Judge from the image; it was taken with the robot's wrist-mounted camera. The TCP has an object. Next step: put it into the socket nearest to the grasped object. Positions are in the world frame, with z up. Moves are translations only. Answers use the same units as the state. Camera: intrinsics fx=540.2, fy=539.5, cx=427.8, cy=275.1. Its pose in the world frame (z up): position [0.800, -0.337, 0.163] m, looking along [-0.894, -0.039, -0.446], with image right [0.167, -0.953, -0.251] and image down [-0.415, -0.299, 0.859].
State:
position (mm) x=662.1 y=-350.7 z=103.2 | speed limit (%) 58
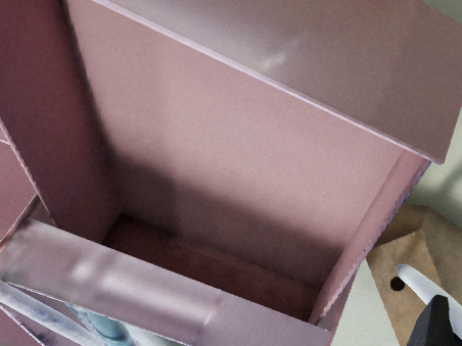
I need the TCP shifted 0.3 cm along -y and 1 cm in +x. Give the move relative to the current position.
x=10.0 y=-3.0 z=0.0
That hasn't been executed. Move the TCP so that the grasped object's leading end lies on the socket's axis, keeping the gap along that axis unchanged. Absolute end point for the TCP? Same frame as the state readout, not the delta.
x=658.9 y=-351.8 z=109.6
